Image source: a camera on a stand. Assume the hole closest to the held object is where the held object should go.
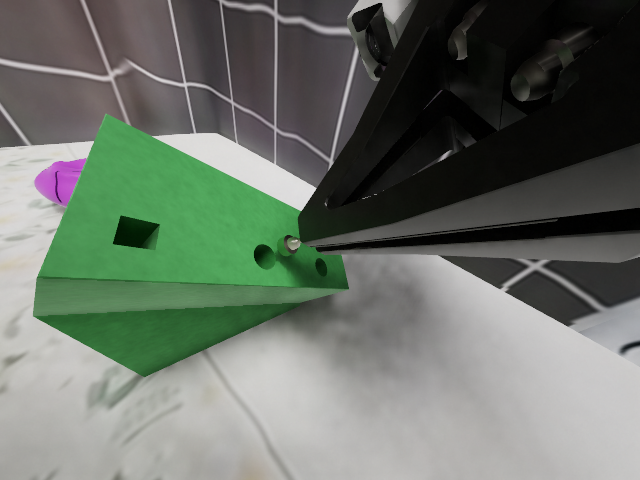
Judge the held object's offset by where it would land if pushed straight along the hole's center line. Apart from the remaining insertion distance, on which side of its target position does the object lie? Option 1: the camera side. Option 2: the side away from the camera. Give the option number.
2
